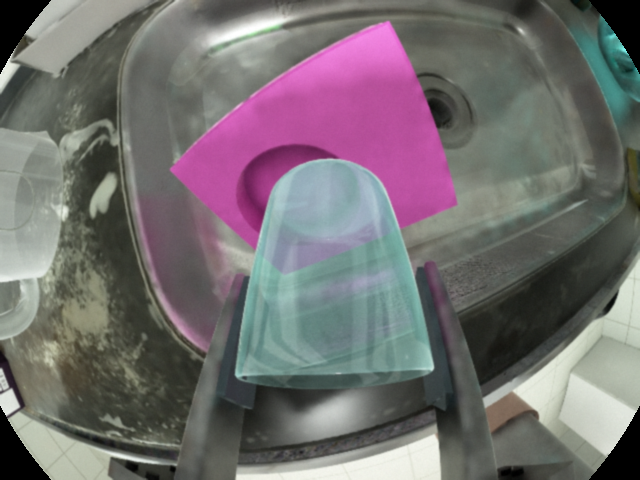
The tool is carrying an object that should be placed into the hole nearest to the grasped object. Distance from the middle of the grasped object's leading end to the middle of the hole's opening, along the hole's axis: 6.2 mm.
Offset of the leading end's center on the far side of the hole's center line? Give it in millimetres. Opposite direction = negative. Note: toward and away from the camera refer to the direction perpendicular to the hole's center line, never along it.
-3.8
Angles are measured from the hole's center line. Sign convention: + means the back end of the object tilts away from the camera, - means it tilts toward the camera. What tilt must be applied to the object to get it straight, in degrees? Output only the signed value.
-7.3
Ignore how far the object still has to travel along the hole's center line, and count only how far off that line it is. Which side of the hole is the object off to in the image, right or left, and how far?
Right, 13.8 mm
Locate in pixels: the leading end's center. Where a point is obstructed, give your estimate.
(328, 204)
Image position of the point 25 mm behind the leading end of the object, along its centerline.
(330, 252)
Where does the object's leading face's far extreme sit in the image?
(324, 239)
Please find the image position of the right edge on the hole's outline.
(360, 204)
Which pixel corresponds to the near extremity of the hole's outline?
(297, 144)
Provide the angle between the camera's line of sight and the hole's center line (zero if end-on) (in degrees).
36.9
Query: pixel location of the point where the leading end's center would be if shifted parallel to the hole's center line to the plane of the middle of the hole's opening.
(328, 196)
